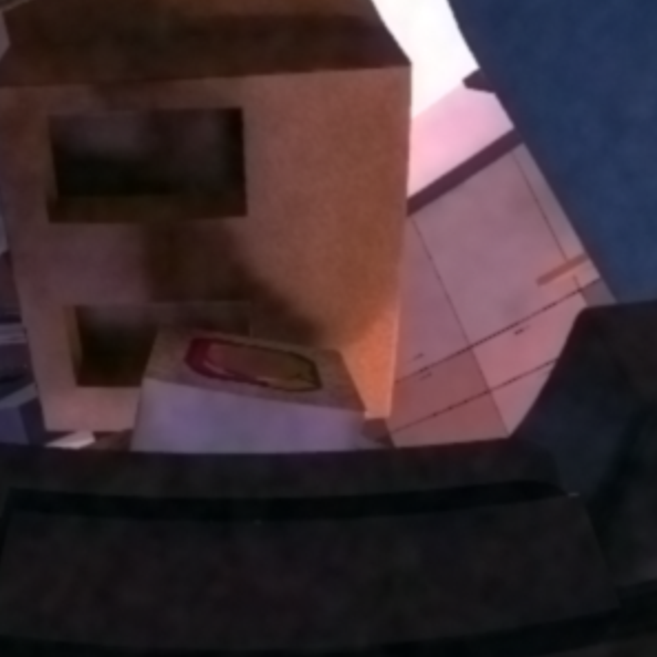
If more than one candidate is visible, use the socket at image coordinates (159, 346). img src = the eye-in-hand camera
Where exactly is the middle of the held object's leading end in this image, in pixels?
(241, 385)

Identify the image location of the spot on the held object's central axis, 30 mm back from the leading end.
(243, 440)

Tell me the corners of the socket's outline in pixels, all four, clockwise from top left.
(61, 303), (250, 298), (252, 384), (76, 387)

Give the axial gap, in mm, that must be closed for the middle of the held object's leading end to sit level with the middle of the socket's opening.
8.7 mm

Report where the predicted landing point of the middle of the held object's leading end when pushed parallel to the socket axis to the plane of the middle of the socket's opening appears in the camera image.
(239, 358)

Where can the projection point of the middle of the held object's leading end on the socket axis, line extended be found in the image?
(157, 372)

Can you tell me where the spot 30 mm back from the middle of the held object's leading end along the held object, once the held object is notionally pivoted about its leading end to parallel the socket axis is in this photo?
(246, 493)

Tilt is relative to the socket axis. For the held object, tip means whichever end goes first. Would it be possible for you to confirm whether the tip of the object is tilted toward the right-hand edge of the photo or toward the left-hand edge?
It is tilted toward the right-hand edge.

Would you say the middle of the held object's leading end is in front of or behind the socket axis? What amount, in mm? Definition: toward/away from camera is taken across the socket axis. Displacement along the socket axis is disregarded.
behind, 3.2 mm

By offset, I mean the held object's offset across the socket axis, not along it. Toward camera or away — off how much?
3.2 mm away from the camera.

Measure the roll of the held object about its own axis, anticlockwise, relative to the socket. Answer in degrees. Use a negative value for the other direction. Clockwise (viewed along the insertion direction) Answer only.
-13

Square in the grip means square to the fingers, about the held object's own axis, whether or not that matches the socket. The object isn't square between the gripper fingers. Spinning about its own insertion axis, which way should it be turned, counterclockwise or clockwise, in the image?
counterclockwise

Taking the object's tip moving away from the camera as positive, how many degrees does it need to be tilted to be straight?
-23°

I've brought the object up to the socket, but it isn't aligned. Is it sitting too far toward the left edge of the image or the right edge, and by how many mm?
The right edge, 17.0 mm

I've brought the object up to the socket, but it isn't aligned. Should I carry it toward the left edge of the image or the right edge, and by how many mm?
The left edge, 17.0 mm

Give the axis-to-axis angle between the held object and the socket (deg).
23°
